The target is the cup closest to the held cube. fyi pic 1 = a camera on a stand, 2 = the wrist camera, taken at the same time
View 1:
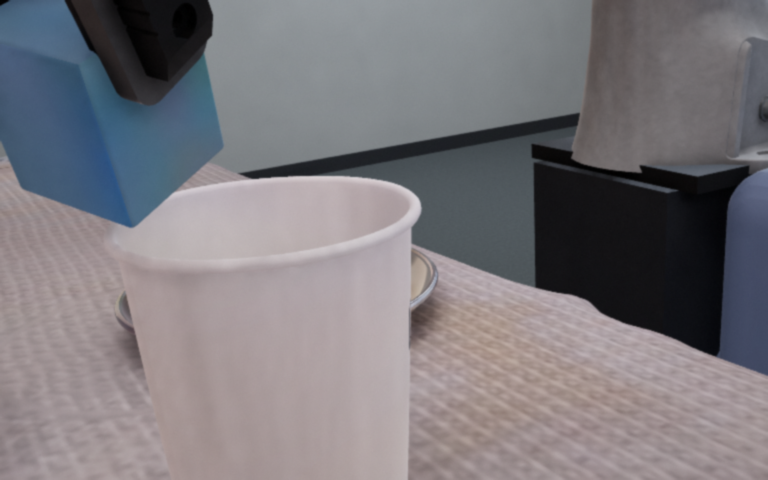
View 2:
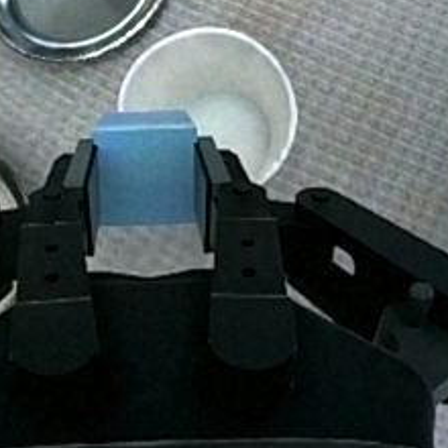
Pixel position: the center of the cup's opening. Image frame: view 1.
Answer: (259, 216)
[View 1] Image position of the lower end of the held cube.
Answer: (125, 169)
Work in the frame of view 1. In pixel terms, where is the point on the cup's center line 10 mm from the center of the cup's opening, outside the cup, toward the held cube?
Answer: (254, 174)
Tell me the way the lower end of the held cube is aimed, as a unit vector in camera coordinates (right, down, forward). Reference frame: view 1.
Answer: [0.05, 0.75, 0.67]
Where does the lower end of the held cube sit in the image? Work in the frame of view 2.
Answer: (145, 151)
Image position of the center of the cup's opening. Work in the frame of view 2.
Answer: (204, 112)
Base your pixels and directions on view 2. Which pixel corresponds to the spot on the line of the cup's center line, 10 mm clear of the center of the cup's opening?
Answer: (201, 107)
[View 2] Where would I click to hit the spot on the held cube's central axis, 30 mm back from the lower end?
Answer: (146, 171)
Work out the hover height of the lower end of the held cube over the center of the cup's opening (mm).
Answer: 14.1 mm
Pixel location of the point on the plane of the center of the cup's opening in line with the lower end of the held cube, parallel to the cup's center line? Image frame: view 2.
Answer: (153, 156)
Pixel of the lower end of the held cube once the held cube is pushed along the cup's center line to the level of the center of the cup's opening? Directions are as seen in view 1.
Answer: (135, 229)
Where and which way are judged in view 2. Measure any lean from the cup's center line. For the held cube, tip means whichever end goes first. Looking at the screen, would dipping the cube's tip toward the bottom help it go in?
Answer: Yes
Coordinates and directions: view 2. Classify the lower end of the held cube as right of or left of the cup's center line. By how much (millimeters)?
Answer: left, 21.8 mm
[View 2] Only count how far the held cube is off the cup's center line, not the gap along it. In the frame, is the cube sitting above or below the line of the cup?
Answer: Below
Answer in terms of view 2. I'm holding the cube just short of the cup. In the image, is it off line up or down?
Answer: down
